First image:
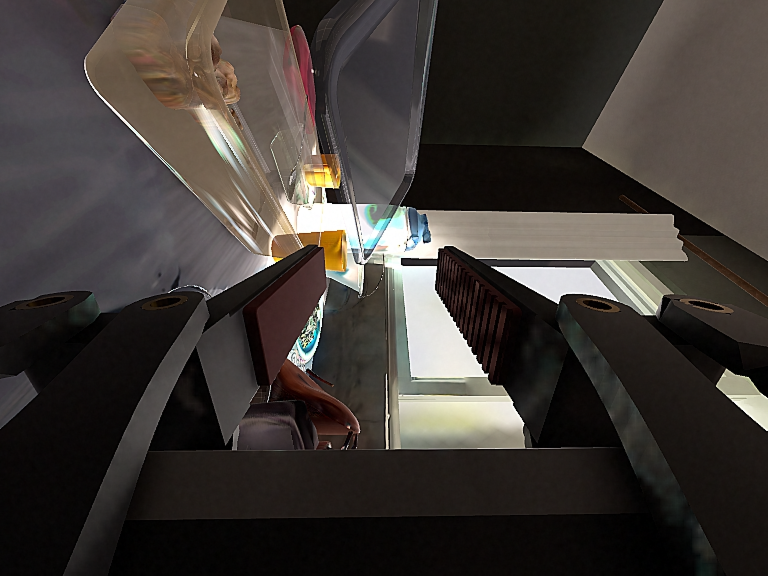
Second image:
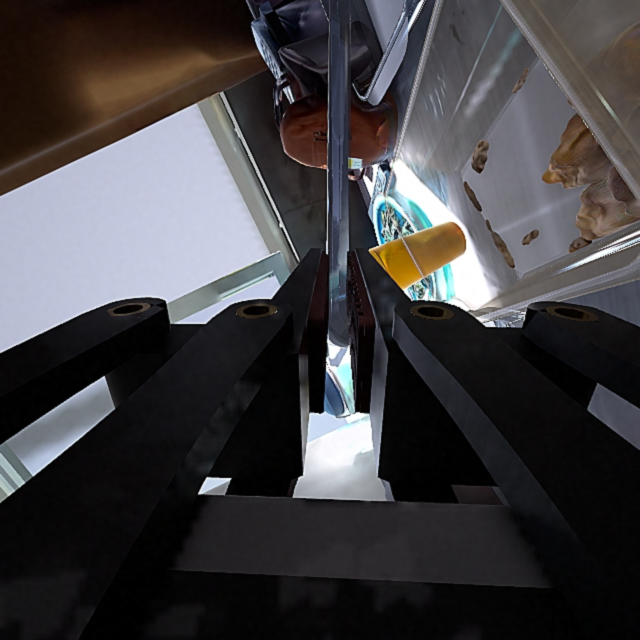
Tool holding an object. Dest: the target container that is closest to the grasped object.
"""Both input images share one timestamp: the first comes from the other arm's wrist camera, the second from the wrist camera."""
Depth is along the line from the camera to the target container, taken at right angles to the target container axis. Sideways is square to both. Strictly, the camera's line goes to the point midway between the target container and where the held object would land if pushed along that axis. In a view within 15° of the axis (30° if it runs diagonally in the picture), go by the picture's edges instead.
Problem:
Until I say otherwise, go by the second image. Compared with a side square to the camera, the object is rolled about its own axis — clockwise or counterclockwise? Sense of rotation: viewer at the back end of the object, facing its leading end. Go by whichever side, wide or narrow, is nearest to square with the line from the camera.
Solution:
Counterclockwise
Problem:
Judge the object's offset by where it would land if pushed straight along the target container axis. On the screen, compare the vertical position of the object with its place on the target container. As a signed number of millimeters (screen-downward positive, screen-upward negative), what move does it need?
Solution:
+16 mm
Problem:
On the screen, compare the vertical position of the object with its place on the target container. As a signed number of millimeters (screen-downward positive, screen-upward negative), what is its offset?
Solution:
-16 mm
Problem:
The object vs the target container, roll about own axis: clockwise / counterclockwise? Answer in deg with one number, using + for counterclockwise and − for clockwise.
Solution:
+2.7
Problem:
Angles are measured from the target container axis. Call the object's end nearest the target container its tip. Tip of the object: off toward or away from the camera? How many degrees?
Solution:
Toward, 7.2°
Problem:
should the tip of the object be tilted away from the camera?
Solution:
yes
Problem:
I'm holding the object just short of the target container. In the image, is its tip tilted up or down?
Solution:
Down
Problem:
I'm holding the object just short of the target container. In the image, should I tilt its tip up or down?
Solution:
Up
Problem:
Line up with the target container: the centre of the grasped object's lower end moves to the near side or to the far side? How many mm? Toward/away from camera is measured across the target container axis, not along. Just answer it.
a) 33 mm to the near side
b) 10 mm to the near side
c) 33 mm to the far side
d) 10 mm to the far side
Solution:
d
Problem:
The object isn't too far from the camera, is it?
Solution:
No, it isn't.
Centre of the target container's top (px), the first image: (297, 151)
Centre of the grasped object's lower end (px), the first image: (383, 149)
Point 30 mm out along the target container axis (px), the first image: (324, 151)
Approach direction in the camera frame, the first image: [-1.00, -0.01, -0.03]
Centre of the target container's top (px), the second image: (453, 215)
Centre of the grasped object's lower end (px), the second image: (342, 246)
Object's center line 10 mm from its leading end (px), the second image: (330, 246)
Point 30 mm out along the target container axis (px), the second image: (420, 231)
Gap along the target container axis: 94 mm
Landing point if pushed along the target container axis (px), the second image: (452, 194)
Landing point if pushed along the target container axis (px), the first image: (291, 147)
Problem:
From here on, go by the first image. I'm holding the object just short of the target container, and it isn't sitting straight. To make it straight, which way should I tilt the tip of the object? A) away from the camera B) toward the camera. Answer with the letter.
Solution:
B
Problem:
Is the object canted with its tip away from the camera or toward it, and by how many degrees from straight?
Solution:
Tip away from the camera, 21.2°
